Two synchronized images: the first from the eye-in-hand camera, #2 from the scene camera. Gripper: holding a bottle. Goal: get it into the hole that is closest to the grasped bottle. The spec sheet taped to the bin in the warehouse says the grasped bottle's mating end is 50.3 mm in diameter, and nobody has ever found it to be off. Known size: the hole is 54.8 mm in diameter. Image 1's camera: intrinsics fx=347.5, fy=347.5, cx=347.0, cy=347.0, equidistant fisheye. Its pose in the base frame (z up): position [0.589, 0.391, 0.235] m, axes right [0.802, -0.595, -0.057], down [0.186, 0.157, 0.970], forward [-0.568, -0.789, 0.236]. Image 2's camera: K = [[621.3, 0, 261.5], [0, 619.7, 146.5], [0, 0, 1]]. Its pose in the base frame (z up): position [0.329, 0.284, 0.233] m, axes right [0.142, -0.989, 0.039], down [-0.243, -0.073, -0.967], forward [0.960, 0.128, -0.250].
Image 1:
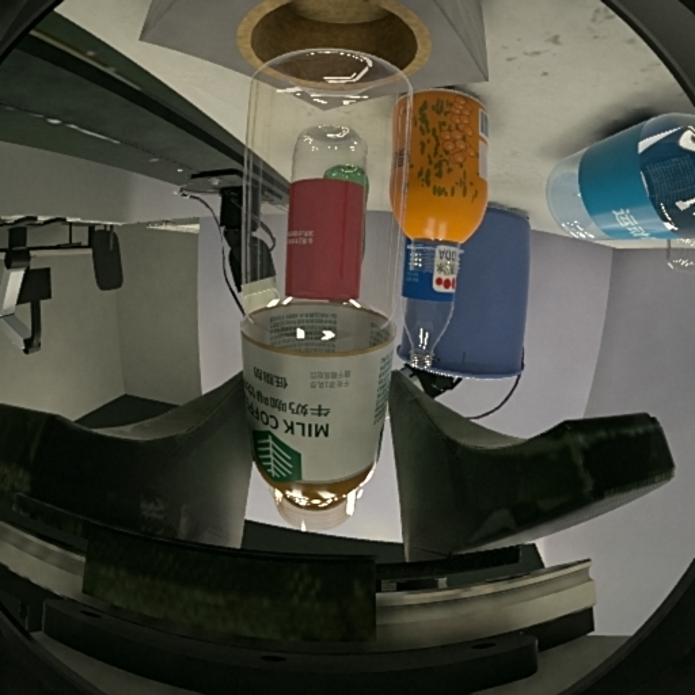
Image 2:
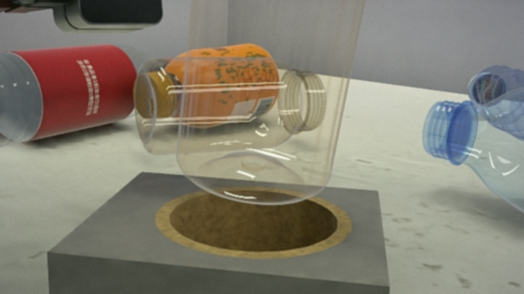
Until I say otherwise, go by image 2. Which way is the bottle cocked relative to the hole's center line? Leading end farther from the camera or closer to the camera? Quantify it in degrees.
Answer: 6.2 degrees farther

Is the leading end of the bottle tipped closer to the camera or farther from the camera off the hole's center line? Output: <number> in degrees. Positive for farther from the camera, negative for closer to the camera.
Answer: 6.2

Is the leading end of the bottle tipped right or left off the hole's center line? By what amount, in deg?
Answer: 5.9 degrees left

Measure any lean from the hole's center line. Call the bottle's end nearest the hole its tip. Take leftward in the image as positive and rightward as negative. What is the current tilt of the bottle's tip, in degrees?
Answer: 5.9°

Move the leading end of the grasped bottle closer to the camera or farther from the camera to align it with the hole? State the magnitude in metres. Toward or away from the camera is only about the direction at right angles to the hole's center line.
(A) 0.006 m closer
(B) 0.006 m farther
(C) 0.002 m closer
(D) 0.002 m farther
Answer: C

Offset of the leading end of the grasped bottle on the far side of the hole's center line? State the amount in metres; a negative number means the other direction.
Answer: 0.002
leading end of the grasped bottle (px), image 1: [332, 73]
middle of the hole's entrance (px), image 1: [333, 47]
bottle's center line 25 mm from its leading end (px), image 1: [327, 144]
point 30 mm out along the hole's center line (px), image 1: [327, 121]
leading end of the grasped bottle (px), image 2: [251, 177]
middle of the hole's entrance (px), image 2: [253, 217]
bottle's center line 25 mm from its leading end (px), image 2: [262, 105]
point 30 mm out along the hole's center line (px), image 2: [257, 128]
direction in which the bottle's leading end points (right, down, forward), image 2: [-0.14, 0.93, 0.35]
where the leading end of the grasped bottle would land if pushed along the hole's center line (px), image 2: [250, 214]
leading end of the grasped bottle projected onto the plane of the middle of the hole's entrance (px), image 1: [335, 43]
